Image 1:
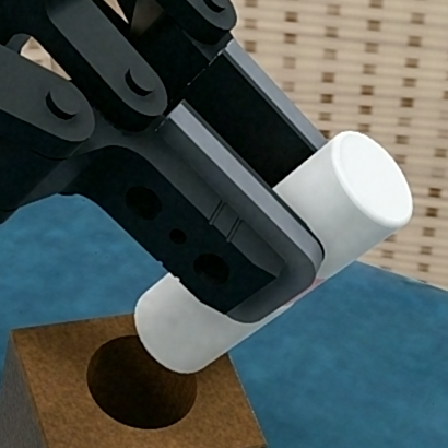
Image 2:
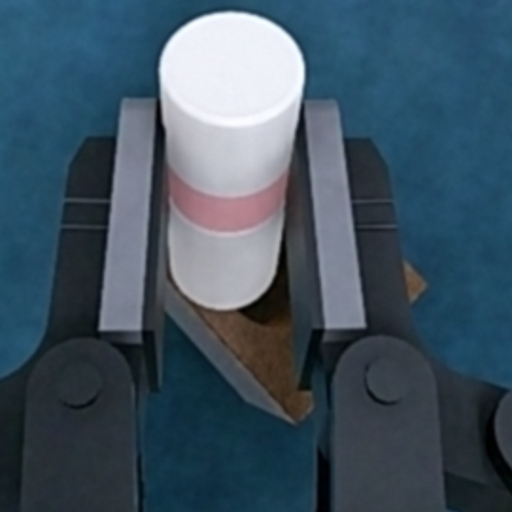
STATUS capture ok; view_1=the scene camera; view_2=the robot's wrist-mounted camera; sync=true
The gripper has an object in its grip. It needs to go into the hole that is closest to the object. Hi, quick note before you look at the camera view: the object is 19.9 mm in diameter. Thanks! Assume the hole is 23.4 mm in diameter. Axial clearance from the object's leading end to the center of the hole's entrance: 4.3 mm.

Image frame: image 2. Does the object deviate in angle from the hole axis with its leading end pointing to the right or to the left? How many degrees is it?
Right, 7.1 degrees
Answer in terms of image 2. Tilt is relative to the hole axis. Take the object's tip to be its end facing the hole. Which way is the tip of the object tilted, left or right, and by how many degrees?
Right, 7.1 degrees
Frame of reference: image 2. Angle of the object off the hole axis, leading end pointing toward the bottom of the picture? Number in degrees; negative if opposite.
21.9
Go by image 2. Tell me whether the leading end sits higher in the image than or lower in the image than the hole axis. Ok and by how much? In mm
0 mm
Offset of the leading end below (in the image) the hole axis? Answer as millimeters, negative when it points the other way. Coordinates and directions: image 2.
0
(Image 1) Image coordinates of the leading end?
[171, 332]
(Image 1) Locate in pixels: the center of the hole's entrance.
[142, 380]
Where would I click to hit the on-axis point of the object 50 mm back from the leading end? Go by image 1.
[335, 207]
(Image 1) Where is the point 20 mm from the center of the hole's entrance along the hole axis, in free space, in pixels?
[164, 324]
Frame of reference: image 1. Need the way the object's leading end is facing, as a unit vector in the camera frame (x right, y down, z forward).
[-0.62, 0.43, 0.66]
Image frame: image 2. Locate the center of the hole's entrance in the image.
[279, 265]
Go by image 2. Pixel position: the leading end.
[223, 261]
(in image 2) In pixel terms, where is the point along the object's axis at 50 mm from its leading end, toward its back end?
[230, 106]
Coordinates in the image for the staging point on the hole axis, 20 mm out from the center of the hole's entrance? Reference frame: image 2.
[303, 258]
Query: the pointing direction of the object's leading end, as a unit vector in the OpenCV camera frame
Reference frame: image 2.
[-0.06, 0.60, 0.80]
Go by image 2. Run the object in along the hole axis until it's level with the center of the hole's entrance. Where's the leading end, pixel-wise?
[220, 262]
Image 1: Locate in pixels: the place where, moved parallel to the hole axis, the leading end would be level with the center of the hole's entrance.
[166, 344]
